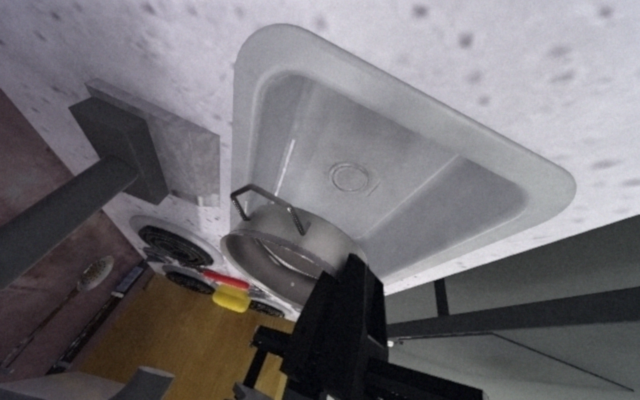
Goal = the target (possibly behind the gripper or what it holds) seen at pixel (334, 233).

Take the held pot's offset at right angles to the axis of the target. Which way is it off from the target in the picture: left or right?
Left
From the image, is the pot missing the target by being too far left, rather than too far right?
Yes
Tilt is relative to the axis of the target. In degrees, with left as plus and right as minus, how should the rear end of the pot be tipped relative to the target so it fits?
-9°
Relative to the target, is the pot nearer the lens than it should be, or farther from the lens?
Nearer
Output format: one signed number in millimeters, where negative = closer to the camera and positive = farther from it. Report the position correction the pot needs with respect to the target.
16.6
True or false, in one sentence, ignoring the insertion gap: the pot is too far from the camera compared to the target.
False, it is not too far from the camera.
